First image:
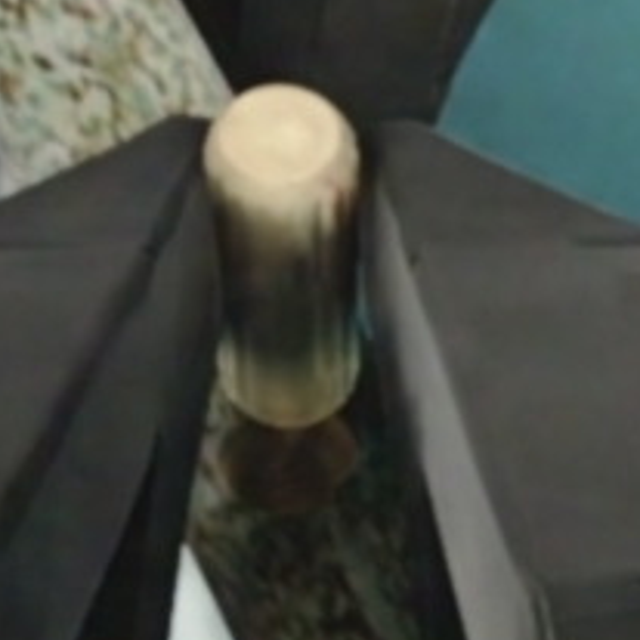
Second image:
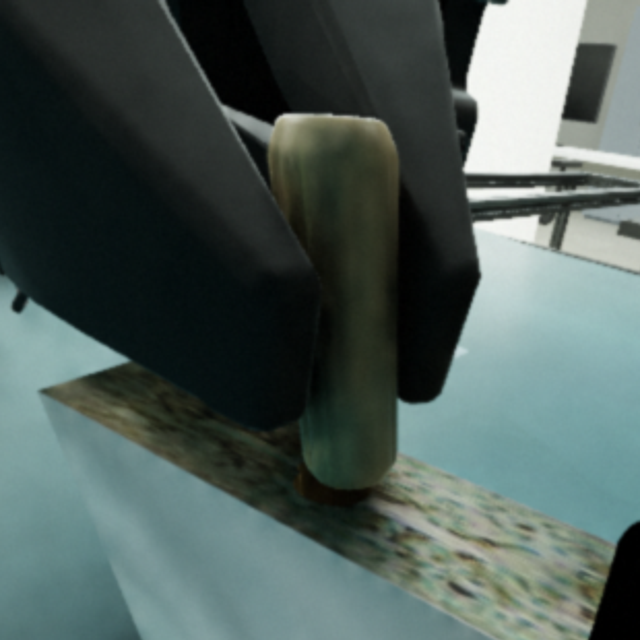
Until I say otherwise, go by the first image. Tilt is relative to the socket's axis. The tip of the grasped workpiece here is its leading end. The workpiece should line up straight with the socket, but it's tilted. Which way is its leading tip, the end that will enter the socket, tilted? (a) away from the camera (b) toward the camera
a
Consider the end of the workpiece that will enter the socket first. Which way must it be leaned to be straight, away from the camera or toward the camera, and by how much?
Toward the camera, 6°
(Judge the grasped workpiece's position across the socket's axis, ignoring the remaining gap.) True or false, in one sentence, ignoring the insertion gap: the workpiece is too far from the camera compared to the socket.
True, it is too far from the camera.
